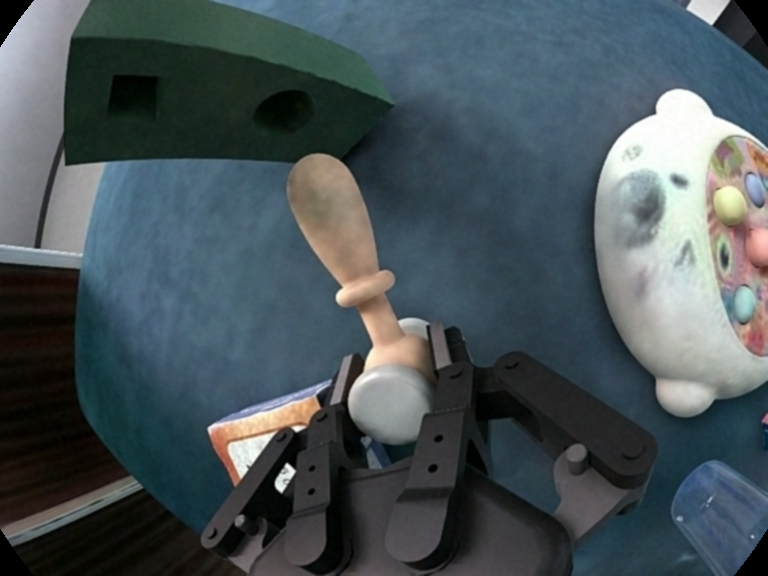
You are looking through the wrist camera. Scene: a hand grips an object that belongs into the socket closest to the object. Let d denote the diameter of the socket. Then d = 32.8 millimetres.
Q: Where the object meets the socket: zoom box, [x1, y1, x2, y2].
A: [90, 0, 510, 420]
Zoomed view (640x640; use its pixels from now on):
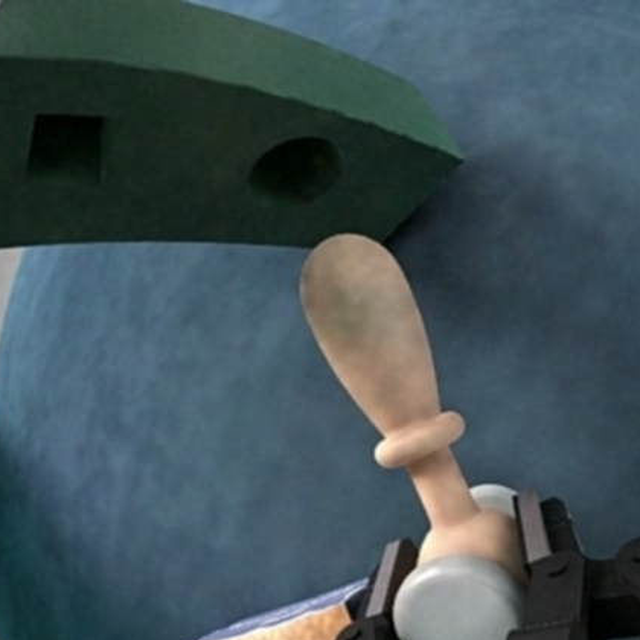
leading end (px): [331, 240]
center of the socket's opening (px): [295, 175]
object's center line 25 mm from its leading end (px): [362, 312]
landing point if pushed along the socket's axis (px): [305, 179]
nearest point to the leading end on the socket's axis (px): [321, 236]
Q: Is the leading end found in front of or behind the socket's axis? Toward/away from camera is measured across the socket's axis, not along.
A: behind
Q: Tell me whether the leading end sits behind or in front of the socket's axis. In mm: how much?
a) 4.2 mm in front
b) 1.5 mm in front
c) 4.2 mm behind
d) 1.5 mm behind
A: c
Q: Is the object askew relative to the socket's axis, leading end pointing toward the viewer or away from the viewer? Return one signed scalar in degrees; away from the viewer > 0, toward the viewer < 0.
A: -12
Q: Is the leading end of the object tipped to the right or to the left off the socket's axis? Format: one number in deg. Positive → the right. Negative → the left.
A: -1
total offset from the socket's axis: 4.8 mm
